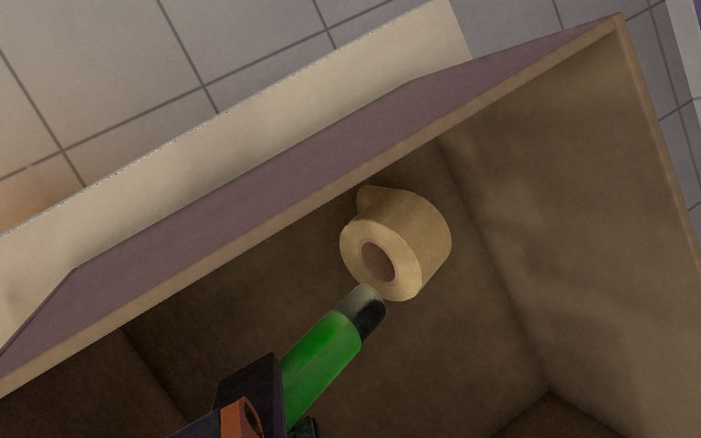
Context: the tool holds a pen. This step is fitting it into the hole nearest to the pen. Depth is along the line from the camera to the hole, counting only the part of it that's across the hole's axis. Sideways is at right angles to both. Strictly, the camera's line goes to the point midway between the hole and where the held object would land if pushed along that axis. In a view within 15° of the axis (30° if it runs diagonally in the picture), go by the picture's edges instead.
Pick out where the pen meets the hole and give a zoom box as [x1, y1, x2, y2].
[250, 228, 460, 438]
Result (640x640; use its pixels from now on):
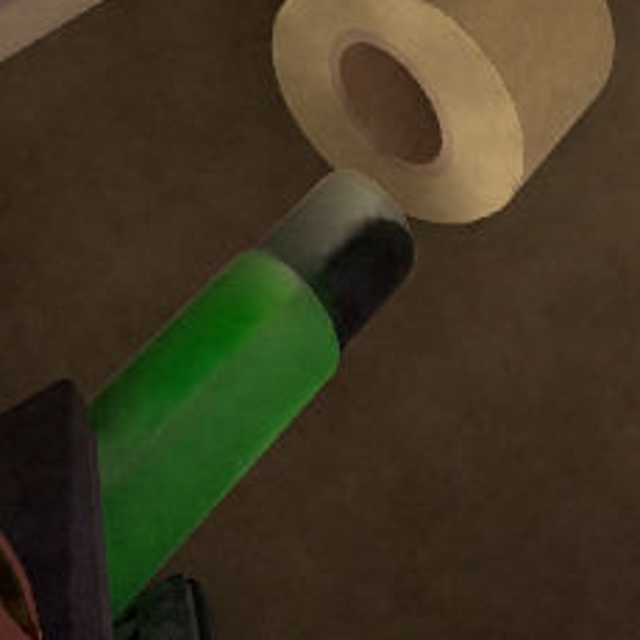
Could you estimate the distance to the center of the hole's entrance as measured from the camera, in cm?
22.6 cm
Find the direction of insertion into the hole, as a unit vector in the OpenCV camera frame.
[0.58, -0.51, 0.63]
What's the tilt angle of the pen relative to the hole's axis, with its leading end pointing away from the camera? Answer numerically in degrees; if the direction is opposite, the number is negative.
-1
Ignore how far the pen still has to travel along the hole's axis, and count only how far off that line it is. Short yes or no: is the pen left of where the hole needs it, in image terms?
No
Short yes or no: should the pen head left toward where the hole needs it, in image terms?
Yes
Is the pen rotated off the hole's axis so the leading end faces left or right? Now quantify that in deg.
1 deg right
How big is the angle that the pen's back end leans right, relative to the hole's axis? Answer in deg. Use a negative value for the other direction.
-1
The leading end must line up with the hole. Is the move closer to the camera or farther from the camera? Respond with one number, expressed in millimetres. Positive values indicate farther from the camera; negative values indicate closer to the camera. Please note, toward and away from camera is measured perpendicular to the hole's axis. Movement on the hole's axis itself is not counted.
-3.1
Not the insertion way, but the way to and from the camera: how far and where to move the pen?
3.1 mm closer to the camera
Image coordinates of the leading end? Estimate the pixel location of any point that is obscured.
(376, 218)
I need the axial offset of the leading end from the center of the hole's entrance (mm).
13.9
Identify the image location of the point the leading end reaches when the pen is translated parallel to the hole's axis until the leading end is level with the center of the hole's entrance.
(429, 160)
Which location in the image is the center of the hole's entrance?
(390, 104)
